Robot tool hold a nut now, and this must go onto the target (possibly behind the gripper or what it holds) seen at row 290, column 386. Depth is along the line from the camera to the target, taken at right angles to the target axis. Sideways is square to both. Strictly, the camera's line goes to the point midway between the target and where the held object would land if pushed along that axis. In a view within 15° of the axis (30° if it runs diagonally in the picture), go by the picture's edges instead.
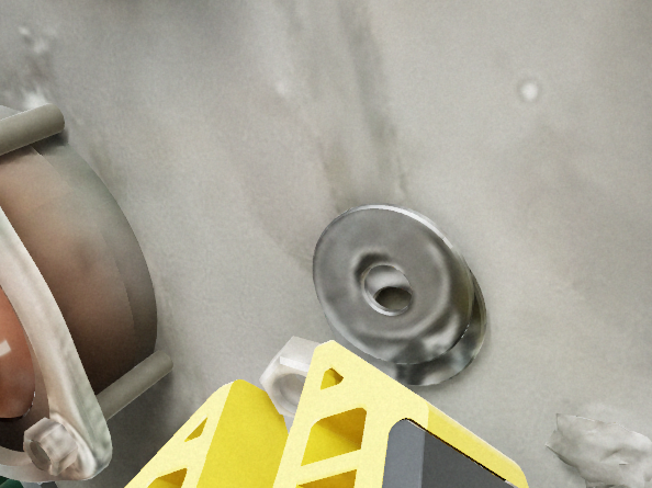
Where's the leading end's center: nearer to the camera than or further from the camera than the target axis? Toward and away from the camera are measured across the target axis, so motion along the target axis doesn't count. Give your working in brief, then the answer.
Leading end at (312, 370), target at (386, 290)
Gap along the axis ≈ 45.0 mm
Pushed straight on, it lands at (407, 275)
Its miss has a component of 25.5 px nearer to the camera
Scale that way ≈ 3.35 px/mm
Offset = 25.5 / 3.35 = 7.6 mm
Answer: nearer

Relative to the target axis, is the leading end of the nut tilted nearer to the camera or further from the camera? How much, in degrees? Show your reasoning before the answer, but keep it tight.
Leading end at (312, 370)
10 mm back along its center line: (293, 402)
If it were straight, that would be at (286, 397)
The difference has a component of 1.1 px nearer to the camera
At about 3.42 px/mm, that's 1.1 / 3.42 = 0.3 mm
Its rear end leans asin(0.3 / 10) = 2° that way, so its leading end points further from the camera
Answer: further, 2°

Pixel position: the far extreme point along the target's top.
(340, 336)

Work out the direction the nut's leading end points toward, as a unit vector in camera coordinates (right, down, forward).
[0.40, -0.63, 0.67]
